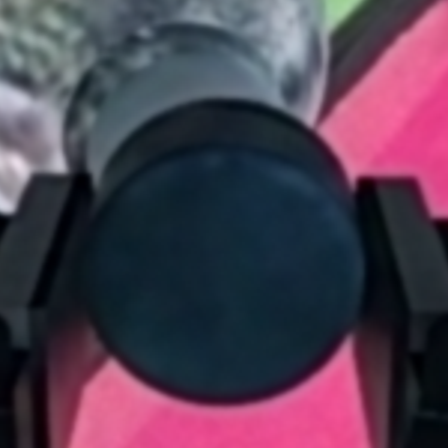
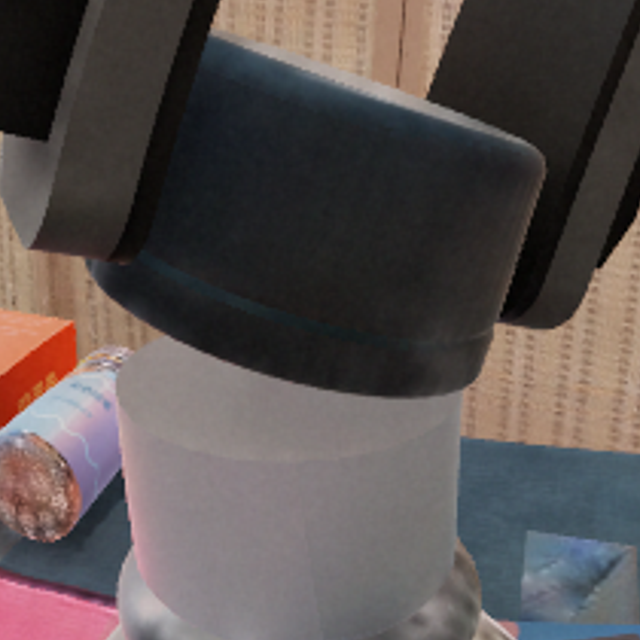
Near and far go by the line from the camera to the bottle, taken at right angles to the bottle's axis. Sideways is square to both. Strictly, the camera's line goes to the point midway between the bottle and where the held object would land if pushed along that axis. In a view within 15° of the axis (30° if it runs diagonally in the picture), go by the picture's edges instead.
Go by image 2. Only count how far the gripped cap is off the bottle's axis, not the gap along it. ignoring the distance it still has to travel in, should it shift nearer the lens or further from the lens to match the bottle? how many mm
nearer the lens, 1.5 mm
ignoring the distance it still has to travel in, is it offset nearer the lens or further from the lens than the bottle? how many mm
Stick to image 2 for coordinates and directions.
further from the lens, 1.5 mm
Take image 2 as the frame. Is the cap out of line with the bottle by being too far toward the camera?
No
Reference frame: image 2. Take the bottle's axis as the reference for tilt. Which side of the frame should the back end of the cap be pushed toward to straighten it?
Left
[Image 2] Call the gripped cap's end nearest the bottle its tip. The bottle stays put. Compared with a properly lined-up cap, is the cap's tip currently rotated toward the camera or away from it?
The tip is rotated 3° toward the camera.
